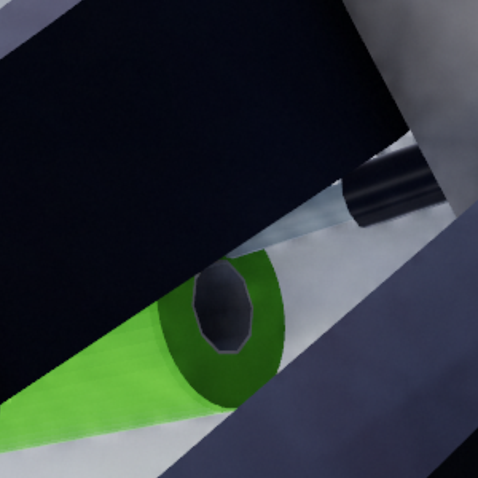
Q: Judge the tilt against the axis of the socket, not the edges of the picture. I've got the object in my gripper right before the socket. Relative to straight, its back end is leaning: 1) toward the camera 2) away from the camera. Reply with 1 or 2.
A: 2
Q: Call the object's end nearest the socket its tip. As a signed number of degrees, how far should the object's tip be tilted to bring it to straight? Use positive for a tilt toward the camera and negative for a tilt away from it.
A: -9°
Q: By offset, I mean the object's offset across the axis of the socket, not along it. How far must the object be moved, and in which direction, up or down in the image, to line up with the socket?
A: 4 mm down
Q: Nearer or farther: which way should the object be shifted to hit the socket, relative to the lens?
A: Nearer
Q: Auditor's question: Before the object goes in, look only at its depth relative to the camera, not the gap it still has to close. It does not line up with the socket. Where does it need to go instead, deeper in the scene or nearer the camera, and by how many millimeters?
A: Nearer the camera, 1 mm
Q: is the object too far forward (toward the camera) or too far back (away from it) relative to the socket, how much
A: too far back, 1 mm
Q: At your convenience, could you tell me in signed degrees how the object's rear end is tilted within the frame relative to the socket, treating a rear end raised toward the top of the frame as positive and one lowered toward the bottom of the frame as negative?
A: +4°
